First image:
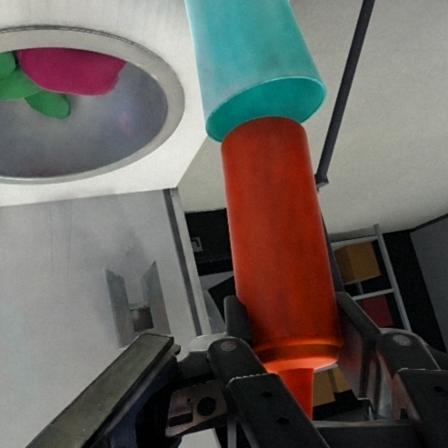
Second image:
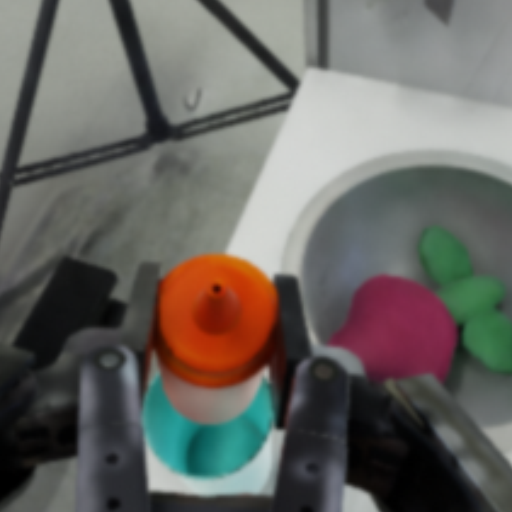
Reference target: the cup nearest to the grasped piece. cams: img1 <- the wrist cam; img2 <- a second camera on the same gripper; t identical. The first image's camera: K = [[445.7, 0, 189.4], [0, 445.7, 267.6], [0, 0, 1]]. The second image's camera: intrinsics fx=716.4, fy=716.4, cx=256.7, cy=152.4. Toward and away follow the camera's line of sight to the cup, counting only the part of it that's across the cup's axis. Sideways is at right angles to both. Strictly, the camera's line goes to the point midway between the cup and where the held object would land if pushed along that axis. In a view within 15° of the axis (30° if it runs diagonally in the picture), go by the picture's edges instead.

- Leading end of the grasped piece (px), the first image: x=262, y=142
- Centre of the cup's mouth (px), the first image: x=265, y=114
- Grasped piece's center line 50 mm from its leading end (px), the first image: x=278, y=253
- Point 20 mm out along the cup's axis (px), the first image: x=277, y=161
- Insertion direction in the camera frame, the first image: [-0.22, -0.96, 0.17]
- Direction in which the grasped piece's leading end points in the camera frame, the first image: [-0.06, -0.93, 0.35]
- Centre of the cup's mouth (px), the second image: x=207, y=408
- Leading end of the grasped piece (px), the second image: x=211, y=373
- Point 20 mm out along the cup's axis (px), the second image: x=200, y=389
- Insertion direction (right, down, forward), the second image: [0.07, 0.61, 0.79]
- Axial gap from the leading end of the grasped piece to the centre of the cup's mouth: 6.8 mm
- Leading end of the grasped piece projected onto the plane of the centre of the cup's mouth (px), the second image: x=213, y=380
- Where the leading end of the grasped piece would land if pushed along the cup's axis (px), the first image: x=258, y=128
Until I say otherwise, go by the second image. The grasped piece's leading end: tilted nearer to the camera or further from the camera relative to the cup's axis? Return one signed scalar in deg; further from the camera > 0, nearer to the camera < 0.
14
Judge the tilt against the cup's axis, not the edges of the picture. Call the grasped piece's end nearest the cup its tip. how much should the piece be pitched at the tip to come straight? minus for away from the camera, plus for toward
+14°
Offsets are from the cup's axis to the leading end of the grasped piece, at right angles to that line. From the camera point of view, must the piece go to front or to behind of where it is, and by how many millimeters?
To front, 9.1 mm
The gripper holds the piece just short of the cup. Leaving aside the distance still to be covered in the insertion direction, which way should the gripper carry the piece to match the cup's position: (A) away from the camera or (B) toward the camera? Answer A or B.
B
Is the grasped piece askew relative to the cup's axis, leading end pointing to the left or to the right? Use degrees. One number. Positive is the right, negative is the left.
-4
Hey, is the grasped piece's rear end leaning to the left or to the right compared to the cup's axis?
Right
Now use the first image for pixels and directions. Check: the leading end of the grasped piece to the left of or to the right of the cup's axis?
Left
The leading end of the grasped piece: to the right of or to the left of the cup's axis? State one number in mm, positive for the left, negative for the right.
3.8
